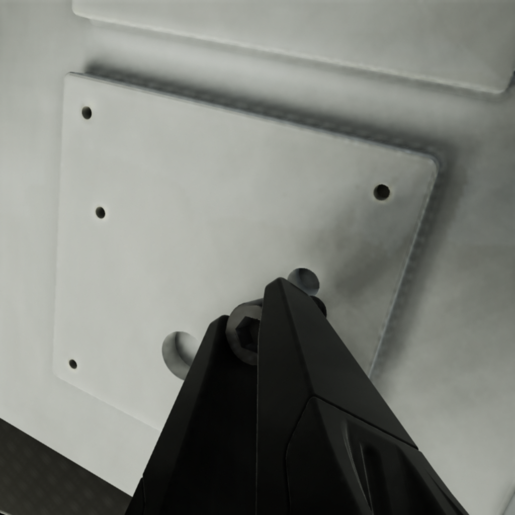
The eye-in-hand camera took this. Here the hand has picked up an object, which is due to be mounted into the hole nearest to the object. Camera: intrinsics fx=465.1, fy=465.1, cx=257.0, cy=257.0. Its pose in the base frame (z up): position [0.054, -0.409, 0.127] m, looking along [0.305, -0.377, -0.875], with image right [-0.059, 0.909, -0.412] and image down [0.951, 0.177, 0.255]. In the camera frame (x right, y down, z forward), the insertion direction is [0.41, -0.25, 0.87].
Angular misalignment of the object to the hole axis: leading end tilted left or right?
right
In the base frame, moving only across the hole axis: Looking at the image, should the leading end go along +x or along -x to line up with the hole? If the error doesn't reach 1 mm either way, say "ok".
-x
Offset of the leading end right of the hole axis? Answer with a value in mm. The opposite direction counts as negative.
5
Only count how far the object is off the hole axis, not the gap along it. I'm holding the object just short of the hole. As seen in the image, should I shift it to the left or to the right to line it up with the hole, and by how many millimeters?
To the left, 5 mm
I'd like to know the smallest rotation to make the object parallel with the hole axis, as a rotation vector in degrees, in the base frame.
[-9, 9, 0]
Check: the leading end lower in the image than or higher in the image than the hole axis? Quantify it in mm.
lower, 4 mm
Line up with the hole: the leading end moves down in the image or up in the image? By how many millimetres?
up, 4 mm
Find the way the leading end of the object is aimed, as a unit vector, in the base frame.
[0.16, 0.16, -0.97]
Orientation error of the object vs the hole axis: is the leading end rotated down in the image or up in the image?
down
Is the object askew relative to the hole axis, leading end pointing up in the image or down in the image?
down
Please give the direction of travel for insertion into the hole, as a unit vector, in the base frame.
[0.00, 0.00, -1.00]
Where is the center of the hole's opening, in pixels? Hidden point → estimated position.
(303, 284)
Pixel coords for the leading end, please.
(311, 311)
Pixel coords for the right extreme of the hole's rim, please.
(319, 286)
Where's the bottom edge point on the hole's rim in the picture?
(302, 299)
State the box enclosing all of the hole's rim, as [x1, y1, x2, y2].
[287, 268, 319, 299]
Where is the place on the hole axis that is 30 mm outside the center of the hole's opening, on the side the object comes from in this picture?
(256, 327)
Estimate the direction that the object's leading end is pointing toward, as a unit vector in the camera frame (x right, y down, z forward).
[0.54, -0.07, 0.84]
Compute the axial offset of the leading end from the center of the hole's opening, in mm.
7 mm
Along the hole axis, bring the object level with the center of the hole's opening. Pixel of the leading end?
(320, 301)
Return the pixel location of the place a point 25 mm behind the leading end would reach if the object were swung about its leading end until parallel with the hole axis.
(274, 355)
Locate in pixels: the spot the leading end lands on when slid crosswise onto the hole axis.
(293, 293)
